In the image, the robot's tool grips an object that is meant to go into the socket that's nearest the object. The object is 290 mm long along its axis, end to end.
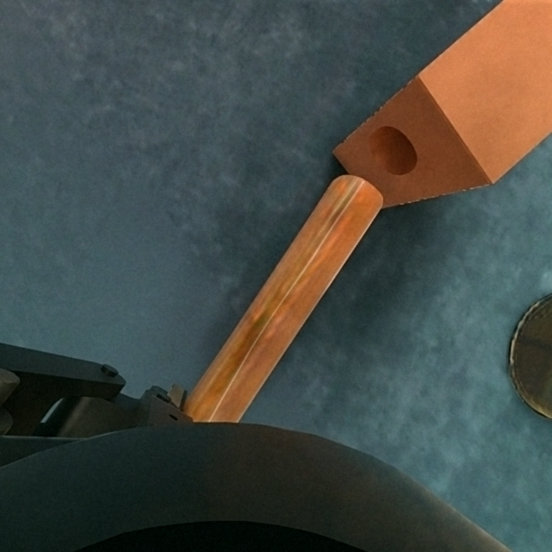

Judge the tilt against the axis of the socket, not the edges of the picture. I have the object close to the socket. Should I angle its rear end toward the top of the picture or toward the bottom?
Top
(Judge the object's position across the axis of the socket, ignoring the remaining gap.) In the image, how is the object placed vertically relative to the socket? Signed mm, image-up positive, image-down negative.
-3.1 mm
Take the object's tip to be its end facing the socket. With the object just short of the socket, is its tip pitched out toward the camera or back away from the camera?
Back away from the camera
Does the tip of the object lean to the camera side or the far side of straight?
It leans to the far side, by 3°.
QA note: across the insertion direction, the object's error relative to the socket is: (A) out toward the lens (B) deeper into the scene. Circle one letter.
A
